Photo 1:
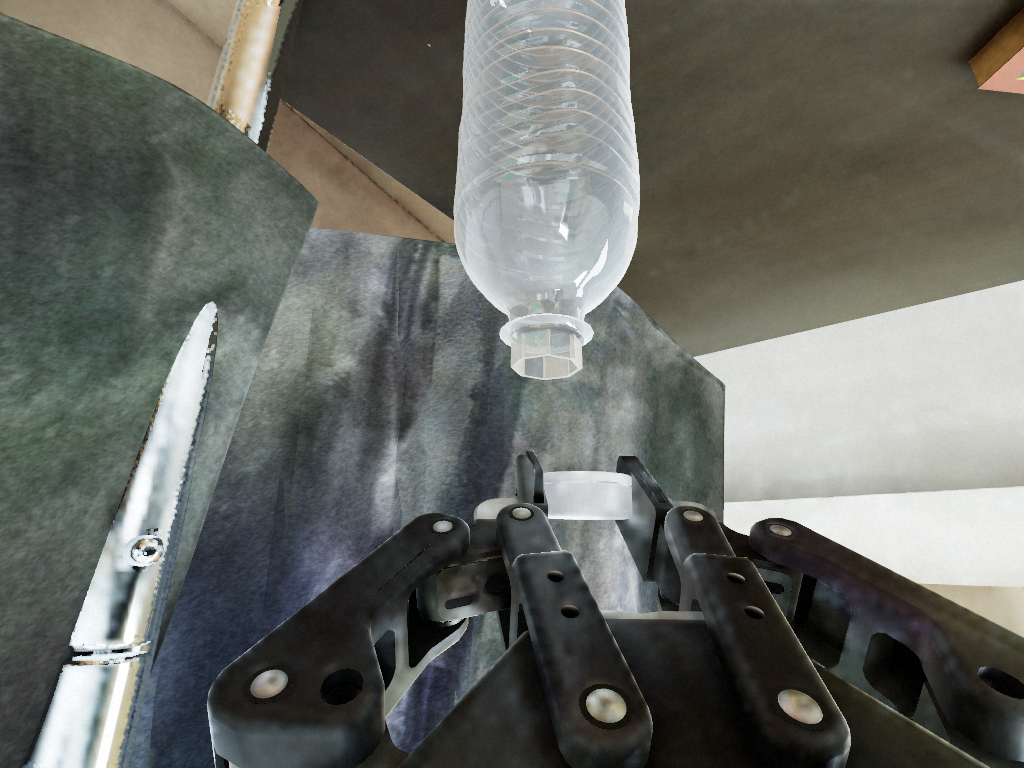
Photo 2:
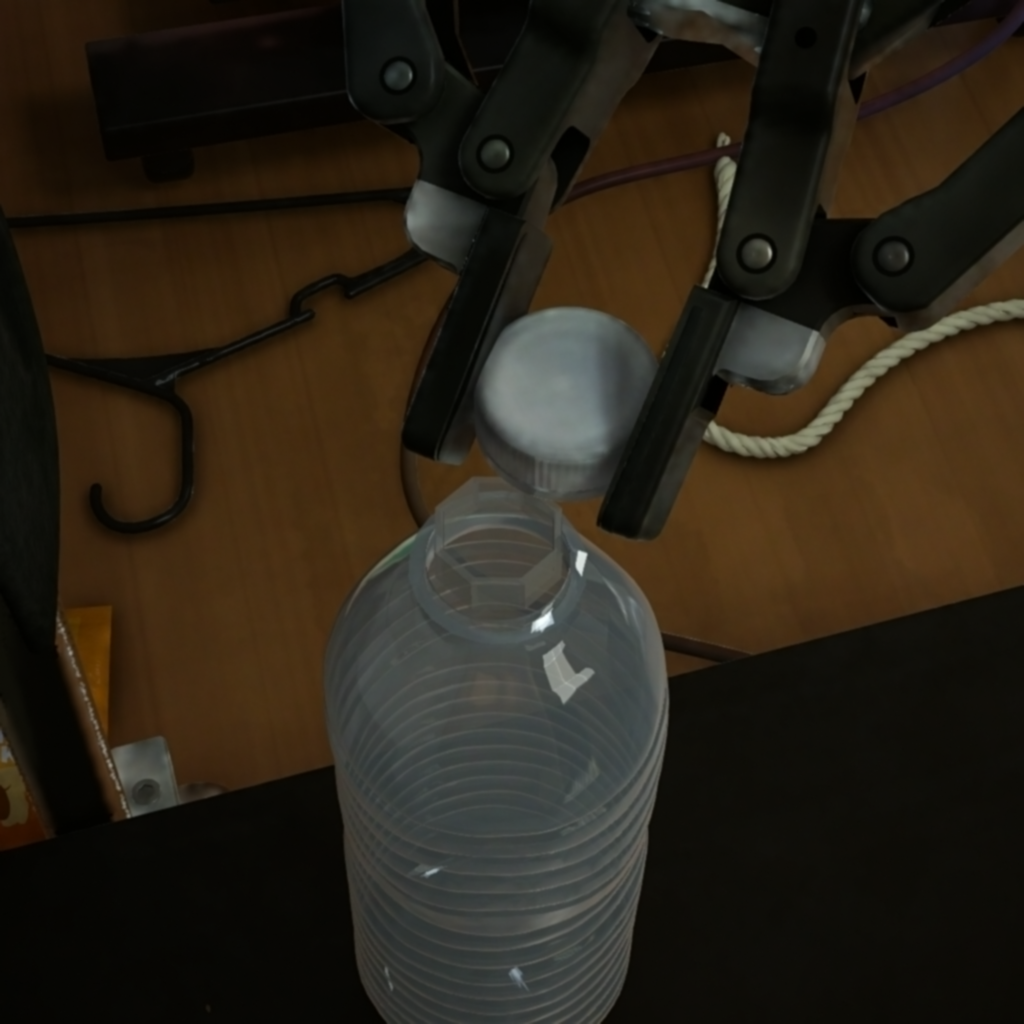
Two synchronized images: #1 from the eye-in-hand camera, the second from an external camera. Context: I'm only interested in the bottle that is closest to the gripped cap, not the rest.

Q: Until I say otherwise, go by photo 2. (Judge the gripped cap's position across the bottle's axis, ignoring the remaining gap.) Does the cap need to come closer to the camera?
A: No.
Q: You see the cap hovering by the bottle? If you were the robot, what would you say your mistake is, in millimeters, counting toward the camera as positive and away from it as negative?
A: +2.5 mm
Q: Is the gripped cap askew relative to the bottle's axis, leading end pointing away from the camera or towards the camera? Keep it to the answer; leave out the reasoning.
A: Away
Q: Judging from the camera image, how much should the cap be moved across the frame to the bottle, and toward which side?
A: 10.5 mm toward the left
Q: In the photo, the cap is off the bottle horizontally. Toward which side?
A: The right side
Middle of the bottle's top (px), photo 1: (546, 368)
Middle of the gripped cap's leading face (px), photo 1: (582, 476)
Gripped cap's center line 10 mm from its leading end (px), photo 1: (583, 510)
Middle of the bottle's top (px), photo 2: (499, 529)
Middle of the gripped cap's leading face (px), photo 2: (567, 422)
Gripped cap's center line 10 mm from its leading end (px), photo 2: (568, 387)
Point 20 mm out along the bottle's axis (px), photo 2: (499, 463)
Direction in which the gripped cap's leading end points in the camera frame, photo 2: [0.01, 0.50, 0.87]
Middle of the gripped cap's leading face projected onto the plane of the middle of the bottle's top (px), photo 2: (560, 544)
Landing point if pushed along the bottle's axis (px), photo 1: (579, 367)
